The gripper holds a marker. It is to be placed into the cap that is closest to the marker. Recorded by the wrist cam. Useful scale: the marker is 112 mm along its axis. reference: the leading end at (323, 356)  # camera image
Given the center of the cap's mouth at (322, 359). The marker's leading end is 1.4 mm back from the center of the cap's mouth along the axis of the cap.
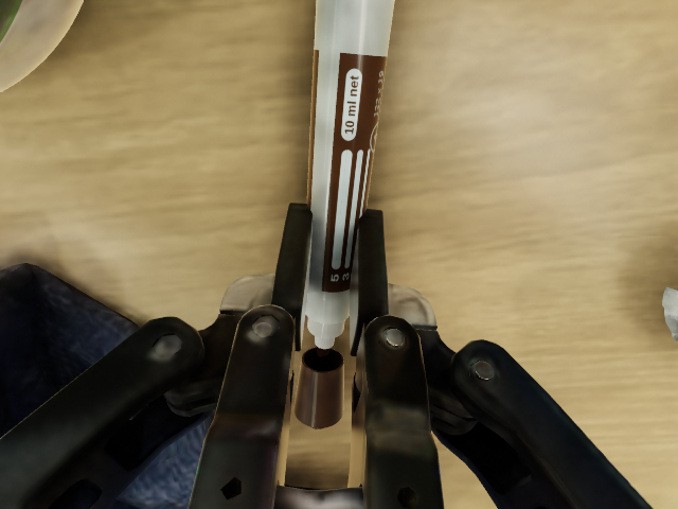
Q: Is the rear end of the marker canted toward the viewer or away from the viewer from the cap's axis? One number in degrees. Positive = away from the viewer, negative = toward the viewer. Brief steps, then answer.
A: If it were straight, the marker would be seen about 54° from end-on
It's seen about 48° from end-on
Its rear end leans 54 - 48 = 6° toward the viewer, so its leading end points away from the viewer
=> -6

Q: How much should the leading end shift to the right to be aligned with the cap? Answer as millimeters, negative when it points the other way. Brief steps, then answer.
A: Leading end at (323, 356), cap at (322, 359)
Gap along the axis ≈ 1.4 mm
Pushed straight in, it lands at (323, 359)
Its miss has a component of 0.8 px to the right
Scale that way ≈ 2.79 px/mm
Offset = 0.8 / 2.79 = 0.3 mm
=> -0.3
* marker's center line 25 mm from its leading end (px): (329, 298)
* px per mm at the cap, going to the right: 2.8
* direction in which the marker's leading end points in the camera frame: [-0.09, 0.88, 0.46]
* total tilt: 6°
